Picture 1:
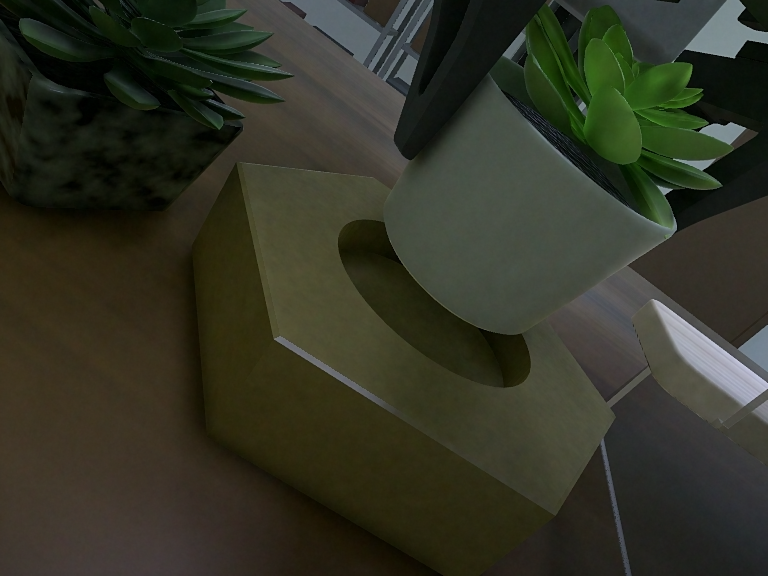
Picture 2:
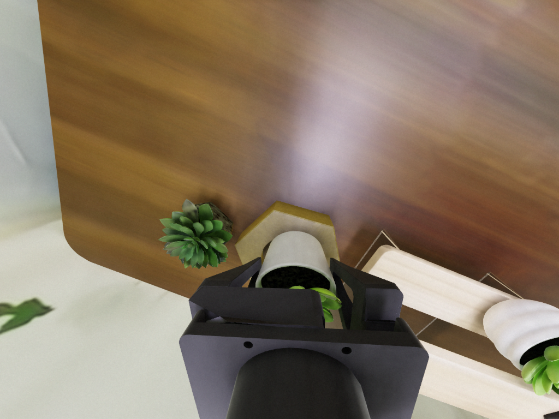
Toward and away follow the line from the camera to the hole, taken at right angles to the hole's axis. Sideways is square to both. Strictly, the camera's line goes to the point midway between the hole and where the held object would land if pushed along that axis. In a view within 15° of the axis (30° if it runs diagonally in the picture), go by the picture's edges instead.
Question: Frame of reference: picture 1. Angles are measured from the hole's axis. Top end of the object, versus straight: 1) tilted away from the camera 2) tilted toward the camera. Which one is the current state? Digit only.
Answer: 2
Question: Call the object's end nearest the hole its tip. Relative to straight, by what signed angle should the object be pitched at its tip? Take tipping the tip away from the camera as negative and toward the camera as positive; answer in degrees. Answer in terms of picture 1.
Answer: +6°
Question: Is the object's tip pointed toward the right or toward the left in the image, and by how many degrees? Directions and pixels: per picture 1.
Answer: Toward the left, 4°
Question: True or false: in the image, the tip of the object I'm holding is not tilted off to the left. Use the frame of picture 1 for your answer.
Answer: False
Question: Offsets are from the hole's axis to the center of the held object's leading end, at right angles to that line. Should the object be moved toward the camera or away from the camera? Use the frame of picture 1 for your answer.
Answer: toward the camera
